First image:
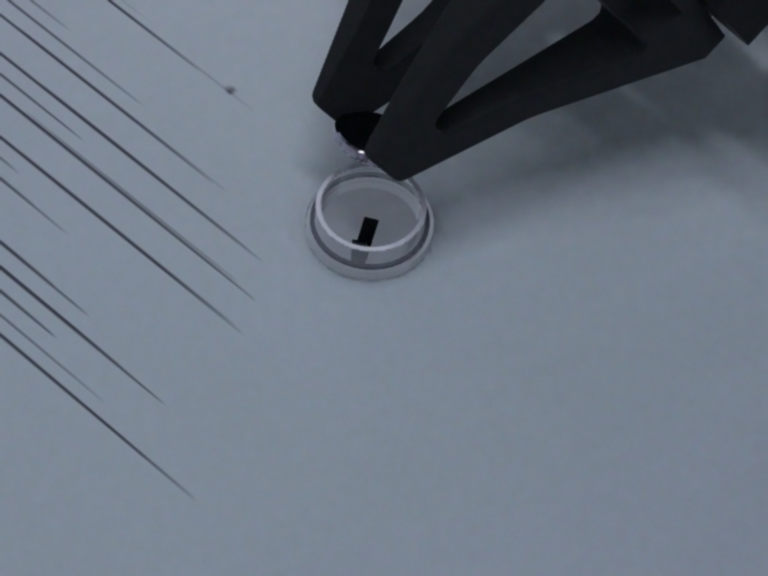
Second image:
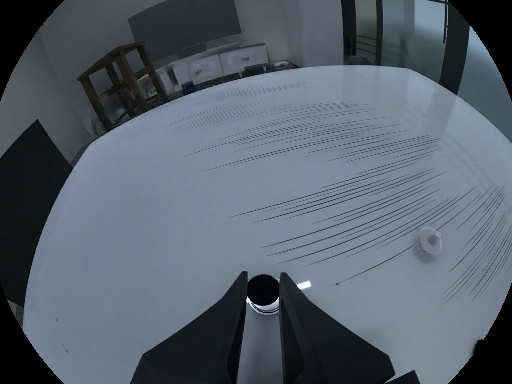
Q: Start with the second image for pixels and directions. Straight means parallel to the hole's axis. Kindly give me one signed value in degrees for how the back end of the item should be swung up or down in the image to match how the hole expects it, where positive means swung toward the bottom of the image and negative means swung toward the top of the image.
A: -24°
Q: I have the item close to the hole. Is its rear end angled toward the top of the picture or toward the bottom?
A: Bottom
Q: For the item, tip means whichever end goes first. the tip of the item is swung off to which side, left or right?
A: left
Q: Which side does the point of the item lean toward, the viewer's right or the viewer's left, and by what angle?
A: The viewer's left, 8°
